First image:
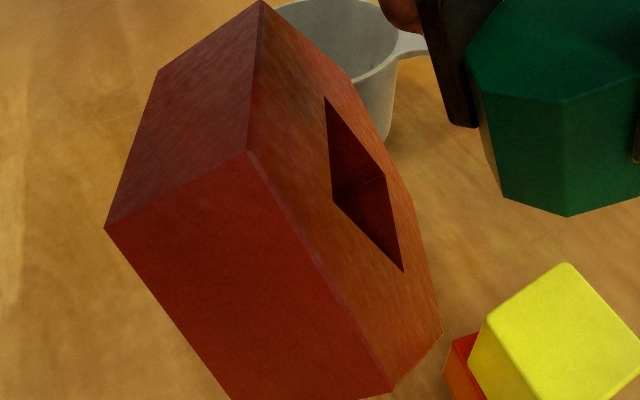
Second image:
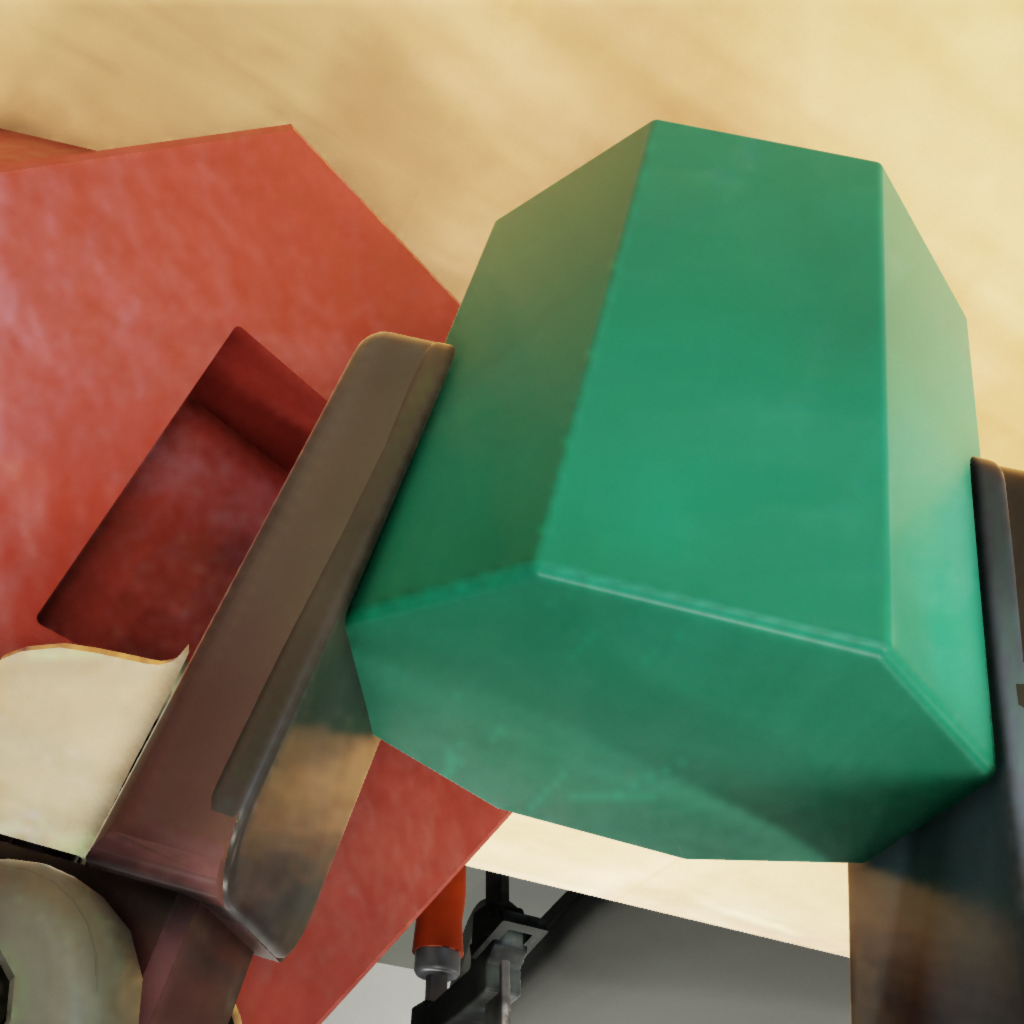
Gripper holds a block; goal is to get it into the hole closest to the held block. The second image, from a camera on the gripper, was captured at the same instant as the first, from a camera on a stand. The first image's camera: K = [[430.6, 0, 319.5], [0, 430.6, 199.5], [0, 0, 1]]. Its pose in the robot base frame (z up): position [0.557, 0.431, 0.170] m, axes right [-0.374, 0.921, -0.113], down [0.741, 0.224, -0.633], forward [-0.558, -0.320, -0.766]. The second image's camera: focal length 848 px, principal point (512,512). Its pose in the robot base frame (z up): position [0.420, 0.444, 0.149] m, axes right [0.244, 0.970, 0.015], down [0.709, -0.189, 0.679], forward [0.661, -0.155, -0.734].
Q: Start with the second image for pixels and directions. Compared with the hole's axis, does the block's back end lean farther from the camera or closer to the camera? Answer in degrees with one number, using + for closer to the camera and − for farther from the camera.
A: -4

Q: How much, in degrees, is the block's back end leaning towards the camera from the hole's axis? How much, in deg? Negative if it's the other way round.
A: -4
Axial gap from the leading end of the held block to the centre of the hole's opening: 34 mm
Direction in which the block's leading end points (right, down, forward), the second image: [-0.73, 0.24, 0.64]

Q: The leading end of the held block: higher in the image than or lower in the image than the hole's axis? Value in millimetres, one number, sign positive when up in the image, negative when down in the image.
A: -3

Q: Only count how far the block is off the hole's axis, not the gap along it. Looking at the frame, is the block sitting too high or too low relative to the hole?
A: Too low
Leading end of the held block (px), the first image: (483,129)
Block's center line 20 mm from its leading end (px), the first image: (572,97)
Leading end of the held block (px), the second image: (490,562)
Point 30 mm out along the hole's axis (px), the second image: (460,527)
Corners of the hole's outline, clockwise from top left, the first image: (323,95), (385,174), (404,274), (332,201)
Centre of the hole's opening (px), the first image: (364,184)
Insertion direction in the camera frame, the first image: [-0.84, 0.37, 0.39]
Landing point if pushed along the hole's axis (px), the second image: (289,587)

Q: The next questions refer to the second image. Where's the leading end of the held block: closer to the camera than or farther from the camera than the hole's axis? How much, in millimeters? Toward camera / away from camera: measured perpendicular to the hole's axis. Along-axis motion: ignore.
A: 0 mm

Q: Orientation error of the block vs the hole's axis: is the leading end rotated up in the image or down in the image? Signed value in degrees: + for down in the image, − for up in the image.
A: 6
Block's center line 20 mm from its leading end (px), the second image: (688,507)
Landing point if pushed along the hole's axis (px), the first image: (360,184)

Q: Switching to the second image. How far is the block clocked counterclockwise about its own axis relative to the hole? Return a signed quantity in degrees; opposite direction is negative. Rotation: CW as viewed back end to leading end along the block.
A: 0
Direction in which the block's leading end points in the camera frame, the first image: [-0.90, 0.32, 0.29]
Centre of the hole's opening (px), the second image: (288,556)

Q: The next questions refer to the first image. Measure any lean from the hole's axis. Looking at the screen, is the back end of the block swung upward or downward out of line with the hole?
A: downward

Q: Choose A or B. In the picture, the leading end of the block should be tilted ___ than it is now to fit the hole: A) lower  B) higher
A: A
